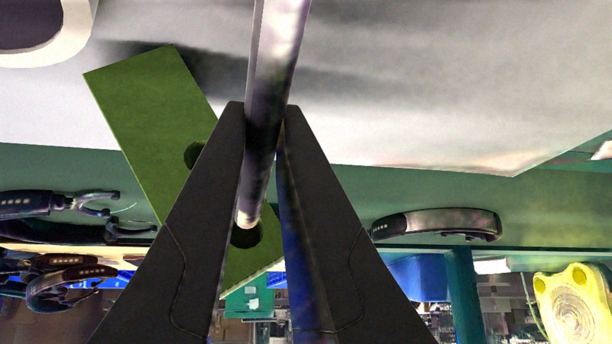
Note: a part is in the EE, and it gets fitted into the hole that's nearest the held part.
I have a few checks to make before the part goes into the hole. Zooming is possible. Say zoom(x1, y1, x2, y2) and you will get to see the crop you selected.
zoom(200, 170, 300, 270)
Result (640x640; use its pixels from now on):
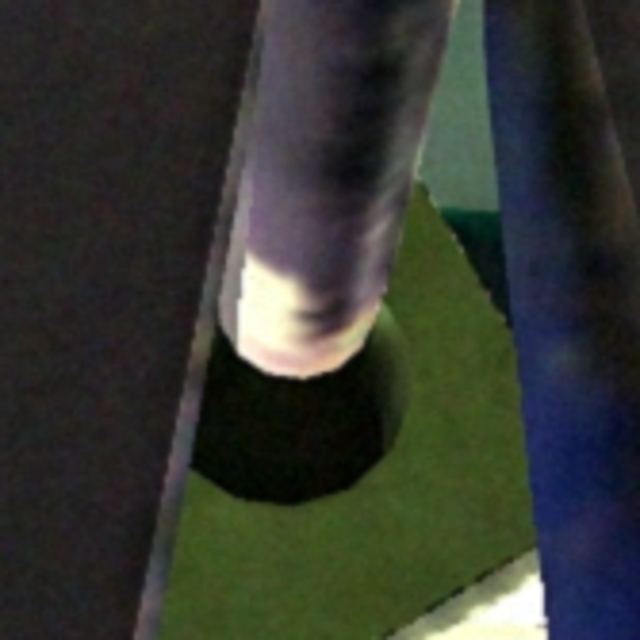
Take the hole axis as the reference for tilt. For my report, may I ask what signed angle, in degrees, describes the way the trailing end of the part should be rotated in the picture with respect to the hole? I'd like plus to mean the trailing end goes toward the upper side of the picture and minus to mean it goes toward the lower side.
-6°
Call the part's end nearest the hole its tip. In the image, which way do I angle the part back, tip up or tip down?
Tip up
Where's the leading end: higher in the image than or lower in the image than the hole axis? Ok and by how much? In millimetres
higher, 3 mm
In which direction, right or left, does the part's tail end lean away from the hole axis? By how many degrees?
0°
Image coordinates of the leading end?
(296, 309)
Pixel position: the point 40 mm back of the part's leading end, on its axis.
(346, 18)
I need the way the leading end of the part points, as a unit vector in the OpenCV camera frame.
[-0.19, 0.45, 0.87]
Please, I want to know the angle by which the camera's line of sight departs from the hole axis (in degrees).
13°
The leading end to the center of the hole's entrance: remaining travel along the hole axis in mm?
Unclear when looking along the axis: about 0 to 16 mm. A look from the side would settle it.
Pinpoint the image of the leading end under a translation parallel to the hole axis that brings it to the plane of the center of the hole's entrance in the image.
(290, 340)
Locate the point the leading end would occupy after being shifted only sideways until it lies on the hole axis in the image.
(292, 350)
